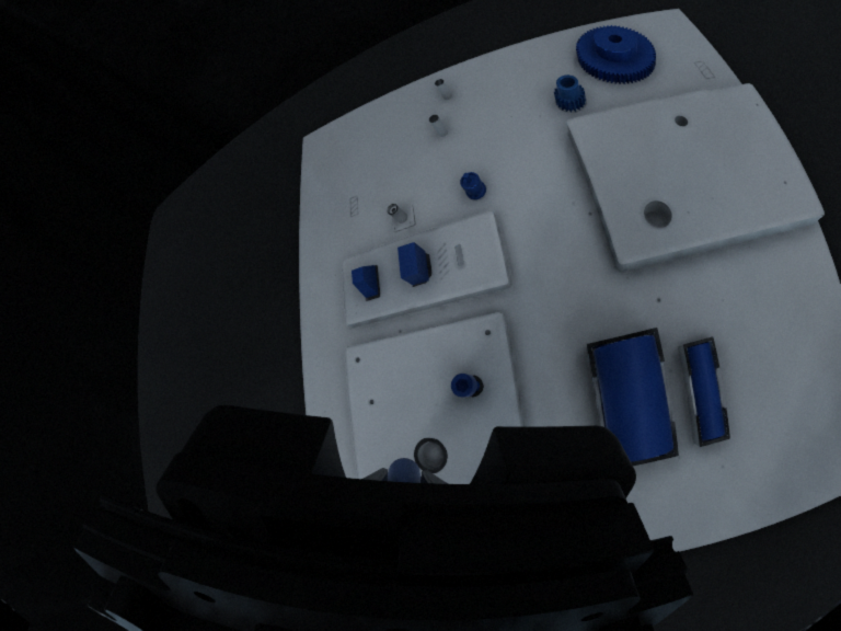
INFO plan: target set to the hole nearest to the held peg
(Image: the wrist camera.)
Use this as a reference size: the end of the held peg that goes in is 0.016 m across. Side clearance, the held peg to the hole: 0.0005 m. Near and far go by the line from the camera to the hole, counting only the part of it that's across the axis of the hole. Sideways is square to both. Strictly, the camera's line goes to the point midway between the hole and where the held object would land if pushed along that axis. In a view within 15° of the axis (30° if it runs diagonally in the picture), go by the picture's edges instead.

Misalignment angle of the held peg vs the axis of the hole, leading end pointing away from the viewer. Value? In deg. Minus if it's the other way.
23.6
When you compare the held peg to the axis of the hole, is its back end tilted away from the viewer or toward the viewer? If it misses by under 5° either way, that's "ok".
Toward
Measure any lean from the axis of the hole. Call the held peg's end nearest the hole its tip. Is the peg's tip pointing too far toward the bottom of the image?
No
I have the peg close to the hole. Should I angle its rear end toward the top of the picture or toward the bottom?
Top
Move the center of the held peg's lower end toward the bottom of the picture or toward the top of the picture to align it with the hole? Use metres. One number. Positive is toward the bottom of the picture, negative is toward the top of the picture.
-0.0040
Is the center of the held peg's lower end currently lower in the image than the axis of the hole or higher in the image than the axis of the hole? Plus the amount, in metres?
Lower, 0.0040 m
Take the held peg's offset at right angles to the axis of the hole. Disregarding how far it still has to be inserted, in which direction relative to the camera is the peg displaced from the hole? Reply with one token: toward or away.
toward
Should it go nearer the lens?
No
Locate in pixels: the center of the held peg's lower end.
(404, 472)
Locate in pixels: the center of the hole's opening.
(430, 455)
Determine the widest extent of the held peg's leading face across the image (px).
32 px
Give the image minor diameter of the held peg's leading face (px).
29 px
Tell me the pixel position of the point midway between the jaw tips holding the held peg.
(402, 476)
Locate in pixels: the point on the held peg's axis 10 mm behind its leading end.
(404, 478)
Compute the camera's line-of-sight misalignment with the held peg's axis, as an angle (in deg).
17.4°
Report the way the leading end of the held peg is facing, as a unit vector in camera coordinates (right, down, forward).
[-0.04, 0.11, 0.99]
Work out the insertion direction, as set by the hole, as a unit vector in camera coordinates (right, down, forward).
[0.43, 0.19, 0.88]
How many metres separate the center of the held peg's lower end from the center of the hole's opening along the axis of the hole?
0.0393 m
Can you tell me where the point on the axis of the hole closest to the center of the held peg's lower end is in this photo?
(398, 466)
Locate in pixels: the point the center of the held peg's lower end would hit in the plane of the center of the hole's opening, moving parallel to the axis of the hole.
(435, 461)
